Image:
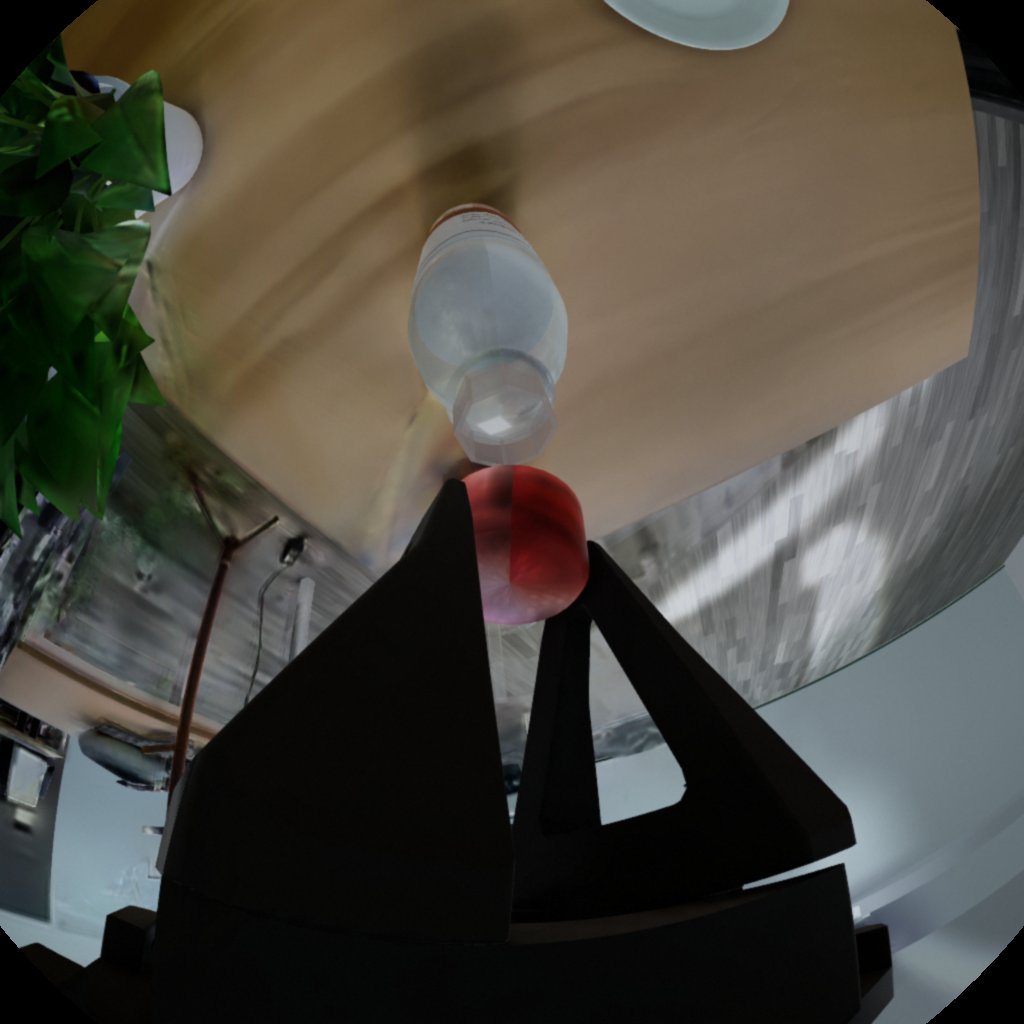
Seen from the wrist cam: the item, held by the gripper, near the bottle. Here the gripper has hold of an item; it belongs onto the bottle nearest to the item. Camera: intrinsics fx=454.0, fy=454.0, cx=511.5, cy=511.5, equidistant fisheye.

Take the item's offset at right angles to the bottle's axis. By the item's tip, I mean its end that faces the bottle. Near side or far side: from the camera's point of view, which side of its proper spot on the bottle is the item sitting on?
Far side

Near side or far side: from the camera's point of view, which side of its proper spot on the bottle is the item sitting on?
Far side

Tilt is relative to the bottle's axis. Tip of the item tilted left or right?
Right

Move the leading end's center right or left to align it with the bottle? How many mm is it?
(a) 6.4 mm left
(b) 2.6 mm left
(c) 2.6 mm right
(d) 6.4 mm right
c

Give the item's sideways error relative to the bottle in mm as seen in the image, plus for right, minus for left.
-2.6 mm

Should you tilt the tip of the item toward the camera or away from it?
toward

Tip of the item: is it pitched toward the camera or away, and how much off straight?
Away, 5°

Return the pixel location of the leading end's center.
(512, 523)

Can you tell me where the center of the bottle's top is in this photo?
(506, 430)

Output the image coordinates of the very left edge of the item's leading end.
(441, 529)

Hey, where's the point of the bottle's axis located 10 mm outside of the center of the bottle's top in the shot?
(510, 454)

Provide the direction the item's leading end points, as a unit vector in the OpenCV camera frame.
[0.02, -0.67, 0.74]

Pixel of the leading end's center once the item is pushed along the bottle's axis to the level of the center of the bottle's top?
(499, 448)

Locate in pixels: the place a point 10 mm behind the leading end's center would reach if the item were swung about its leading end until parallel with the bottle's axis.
(517, 558)
